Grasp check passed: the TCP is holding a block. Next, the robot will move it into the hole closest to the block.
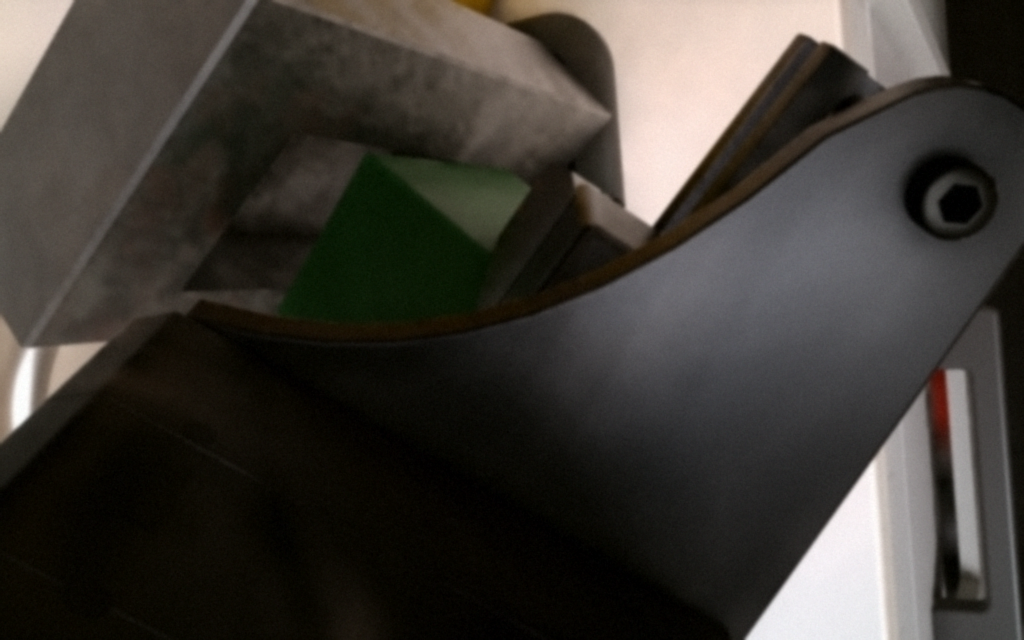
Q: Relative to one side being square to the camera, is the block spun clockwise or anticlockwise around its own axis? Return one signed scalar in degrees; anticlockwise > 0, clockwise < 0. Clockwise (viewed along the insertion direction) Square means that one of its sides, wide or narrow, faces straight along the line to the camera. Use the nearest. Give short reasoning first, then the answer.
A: Across its leading end, its midline runs from [359, 301] to [444, 159]
Square to the camera, that would run from [343, 299] to [457, 166]
So it's rolled about 21° anticlockwise
=> +21

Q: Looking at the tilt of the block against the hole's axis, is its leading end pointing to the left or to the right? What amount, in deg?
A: 9° left

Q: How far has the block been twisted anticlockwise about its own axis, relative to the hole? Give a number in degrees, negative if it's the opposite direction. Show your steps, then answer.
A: Across its leading end, its midline runs from [359, 301] to [444, 159]
Matched to the hole, that would run from [359, 301] to [444, 159]
So it's rolled about 0°
=> 0

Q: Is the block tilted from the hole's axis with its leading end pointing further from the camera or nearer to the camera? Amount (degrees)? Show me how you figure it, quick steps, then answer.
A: If it were straight, the block would be seen about 65° from end-on
It's seen about 64° from end-on
Its rear end leans 65 - 64 = 1° nearer to the camera, so its leading end points further from the camera
=> 1° further

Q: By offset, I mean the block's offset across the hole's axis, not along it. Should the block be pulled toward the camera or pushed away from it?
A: pushed

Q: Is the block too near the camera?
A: Yes

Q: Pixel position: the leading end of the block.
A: [400, 233]

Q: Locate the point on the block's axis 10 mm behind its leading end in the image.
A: [449, 274]

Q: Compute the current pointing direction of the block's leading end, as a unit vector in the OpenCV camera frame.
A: [-0.73, -0.62, 0.30]

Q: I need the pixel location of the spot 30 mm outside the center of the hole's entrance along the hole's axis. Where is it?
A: [455, 370]

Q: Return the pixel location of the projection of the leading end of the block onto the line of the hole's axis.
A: [372, 266]

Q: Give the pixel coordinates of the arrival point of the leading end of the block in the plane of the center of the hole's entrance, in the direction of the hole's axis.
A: [364, 188]
